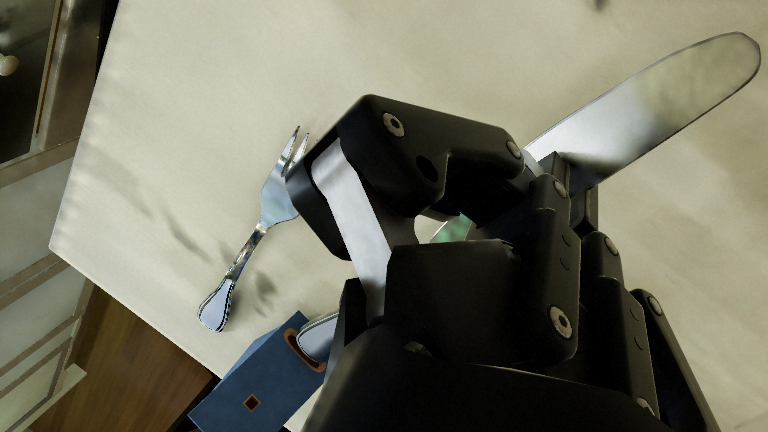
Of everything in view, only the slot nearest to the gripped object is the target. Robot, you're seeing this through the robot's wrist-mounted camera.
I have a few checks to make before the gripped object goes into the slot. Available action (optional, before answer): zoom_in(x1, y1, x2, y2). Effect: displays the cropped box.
zoom_in(250, 300, 350, 400)
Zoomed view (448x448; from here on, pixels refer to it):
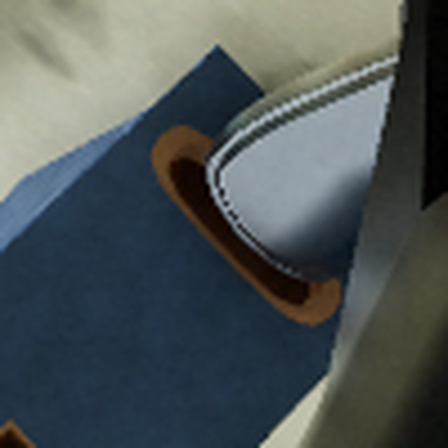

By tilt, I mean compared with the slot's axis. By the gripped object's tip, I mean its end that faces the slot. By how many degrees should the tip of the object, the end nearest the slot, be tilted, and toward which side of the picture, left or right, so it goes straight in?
18.5° to the right

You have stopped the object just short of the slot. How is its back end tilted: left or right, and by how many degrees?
Right, 18.5°

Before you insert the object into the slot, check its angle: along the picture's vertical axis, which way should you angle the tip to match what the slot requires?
Up

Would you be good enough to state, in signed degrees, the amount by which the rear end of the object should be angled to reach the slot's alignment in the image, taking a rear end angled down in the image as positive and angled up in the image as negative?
+12.0°
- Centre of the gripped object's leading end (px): [248, 228]
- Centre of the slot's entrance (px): [246, 224]
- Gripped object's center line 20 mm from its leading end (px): [321, 177]
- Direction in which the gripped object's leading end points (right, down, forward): [-0.54, 0.48, 0.69]

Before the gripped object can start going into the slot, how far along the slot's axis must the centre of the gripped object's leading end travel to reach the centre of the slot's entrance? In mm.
Hard to tell from nearly end-on: roughly 0 to 11 mm. A side view would help.
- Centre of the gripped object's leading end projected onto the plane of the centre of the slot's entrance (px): [246, 230]
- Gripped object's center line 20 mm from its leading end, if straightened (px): [268, 209]
